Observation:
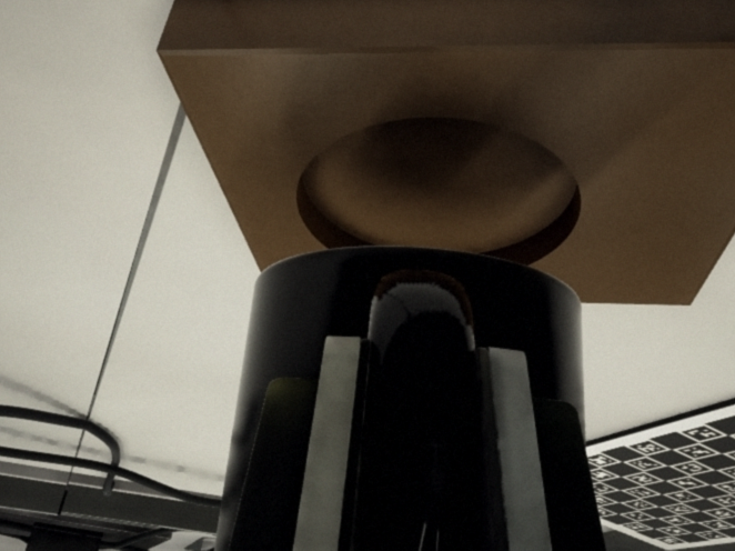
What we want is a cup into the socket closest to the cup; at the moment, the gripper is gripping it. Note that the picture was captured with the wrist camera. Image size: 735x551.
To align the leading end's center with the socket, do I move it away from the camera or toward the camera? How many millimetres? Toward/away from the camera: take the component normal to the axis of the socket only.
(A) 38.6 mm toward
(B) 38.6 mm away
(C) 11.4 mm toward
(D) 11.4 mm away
D
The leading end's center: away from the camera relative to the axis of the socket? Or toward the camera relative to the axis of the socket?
Toward
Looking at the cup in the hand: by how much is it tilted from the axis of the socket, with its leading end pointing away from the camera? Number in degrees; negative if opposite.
-12
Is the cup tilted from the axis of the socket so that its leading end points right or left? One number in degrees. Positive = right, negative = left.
1
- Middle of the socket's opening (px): (436, 213)
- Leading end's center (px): (416, 298)
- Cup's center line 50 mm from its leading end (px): (402, 507)
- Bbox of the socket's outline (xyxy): [296, 117, 580, 281]
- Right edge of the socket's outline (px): (578, 219)
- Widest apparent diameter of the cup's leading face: 325 px
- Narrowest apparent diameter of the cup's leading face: 90 px
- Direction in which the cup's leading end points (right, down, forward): [0.07, -0.93, 0.36]
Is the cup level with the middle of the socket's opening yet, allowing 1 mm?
No
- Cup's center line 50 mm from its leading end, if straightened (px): (405, 503)
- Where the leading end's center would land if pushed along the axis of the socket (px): (421, 189)
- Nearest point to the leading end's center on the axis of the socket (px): (432, 319)
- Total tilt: 12°
